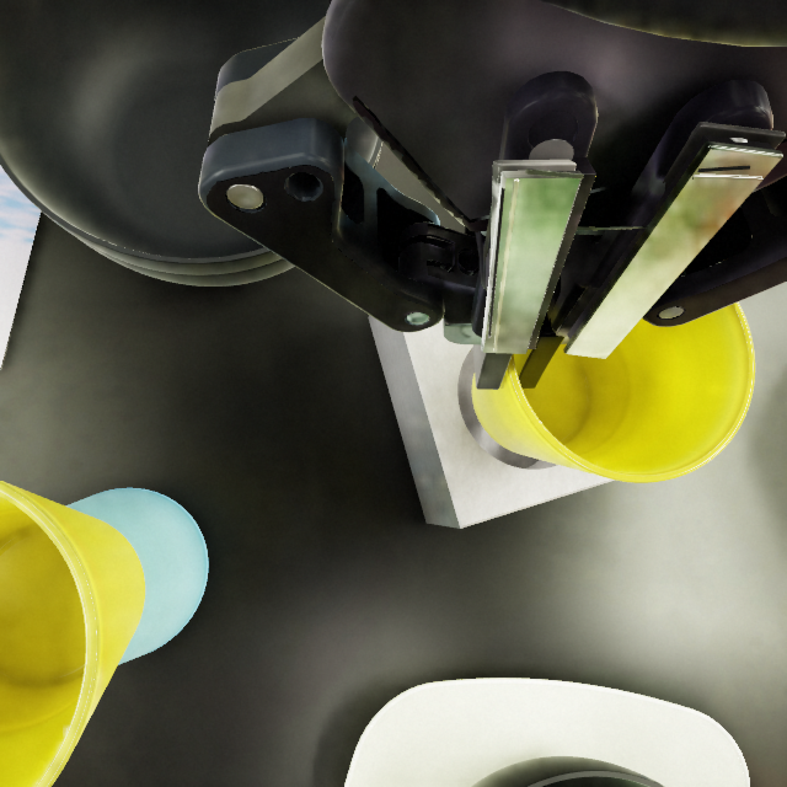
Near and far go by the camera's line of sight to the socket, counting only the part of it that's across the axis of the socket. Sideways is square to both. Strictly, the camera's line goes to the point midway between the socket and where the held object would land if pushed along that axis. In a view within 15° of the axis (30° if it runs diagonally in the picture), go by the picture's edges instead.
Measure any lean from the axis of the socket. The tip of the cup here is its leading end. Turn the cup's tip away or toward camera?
toward
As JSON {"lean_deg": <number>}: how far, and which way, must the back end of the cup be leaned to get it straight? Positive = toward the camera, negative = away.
{"lean_deg": -3}
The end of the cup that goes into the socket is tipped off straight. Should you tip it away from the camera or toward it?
toward
